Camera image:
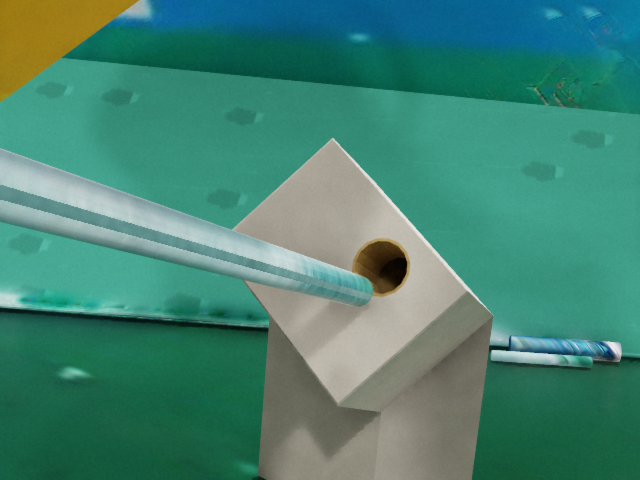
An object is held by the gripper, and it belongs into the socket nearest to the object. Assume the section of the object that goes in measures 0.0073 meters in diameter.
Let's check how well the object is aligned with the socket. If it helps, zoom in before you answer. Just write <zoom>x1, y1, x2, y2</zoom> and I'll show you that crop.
<zoom>250, 160, 440, 350</zoom>
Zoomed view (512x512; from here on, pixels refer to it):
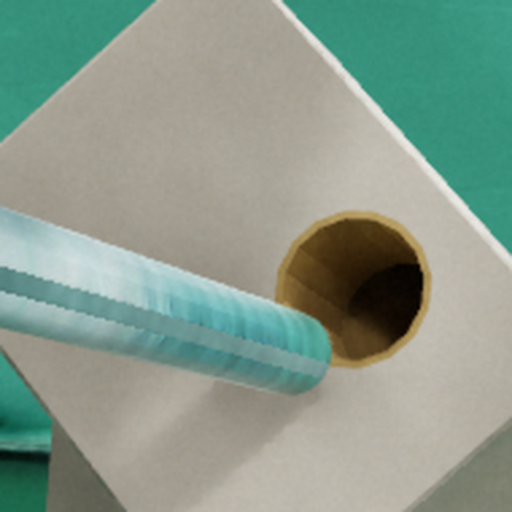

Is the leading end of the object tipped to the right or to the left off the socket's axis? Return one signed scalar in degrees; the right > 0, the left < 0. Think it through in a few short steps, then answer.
Leading end at [291, 353]
50 mm back along its center line: [63, 286]
If it were straight, that would be at [81, 232]
The difference has a component of 18.3 px to the left
At about 13.81 px/mm, that's 18.3 / 13.81 = 1.3 mm
Its back end leans asin(1.3 / 50) = 1° that way, so its leading end points to the right
=> +1

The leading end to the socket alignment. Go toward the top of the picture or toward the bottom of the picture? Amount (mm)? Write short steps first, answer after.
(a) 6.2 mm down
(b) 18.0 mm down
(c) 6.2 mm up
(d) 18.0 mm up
Leading end at [291, 353], socket at [352, 289]
Gap along the axis ≈ 3.8 mm
Pushed straight in, it lands at [303, 360]
Its miss has a component of 68.4 px toward the bottom of the picture
Scale that way ≈ 11.09 px/mm
Offset = 68.4 / 11.09 = 6.2 mm
=> c

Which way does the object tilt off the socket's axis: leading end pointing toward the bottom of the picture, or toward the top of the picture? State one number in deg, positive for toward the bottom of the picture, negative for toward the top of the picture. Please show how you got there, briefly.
Leading end at [291, 353]
50 mm back along its center line: [63, 286]
If it were straight, that would be at [81, 232]
The difference has a component of 51.6 px toward the bottom of the picture
At about 14.47 px/mm, that's 51.6 / 14.47 = 3.6 mm
Its back end leans asin(3.6 / 50) = 4° that way, so its leading end points toward the top of the picture
=> -4

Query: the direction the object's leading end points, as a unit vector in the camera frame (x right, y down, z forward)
[0.35, 0.15, 0.93]
